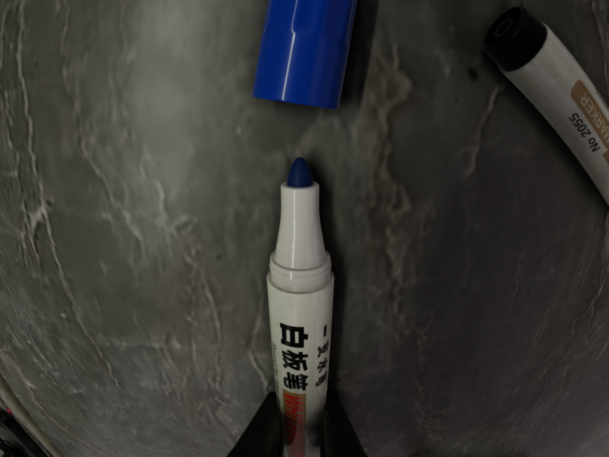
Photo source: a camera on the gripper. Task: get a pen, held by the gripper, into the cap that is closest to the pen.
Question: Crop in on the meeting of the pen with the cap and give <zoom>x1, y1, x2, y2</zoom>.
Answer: <zoom>150, 30, 430, 310</zoom>
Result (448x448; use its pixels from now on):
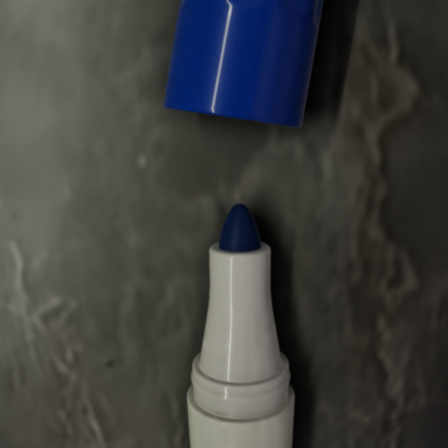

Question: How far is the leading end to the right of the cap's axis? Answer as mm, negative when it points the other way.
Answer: 2.2

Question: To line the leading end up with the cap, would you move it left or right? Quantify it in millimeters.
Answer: left, 2.2 mm

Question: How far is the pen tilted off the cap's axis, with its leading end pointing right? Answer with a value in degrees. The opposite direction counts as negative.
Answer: -9

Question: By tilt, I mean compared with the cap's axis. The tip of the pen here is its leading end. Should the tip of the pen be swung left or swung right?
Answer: It should be swung right.

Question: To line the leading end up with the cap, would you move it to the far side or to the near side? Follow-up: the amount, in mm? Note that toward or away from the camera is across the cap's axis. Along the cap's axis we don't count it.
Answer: Unclear from this view: probably between 9.0 mm to the near side and 7.0 mm to the far side. A closer look or another angle would help.
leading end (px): (239, 203)
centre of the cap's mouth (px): (232, 116)
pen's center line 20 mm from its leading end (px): (240, 366)
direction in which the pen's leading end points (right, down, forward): [0.00, -0.92, -0.39]
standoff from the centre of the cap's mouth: 9.3 mm
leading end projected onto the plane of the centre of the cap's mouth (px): (253, 119)
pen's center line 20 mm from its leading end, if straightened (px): (214, 363)
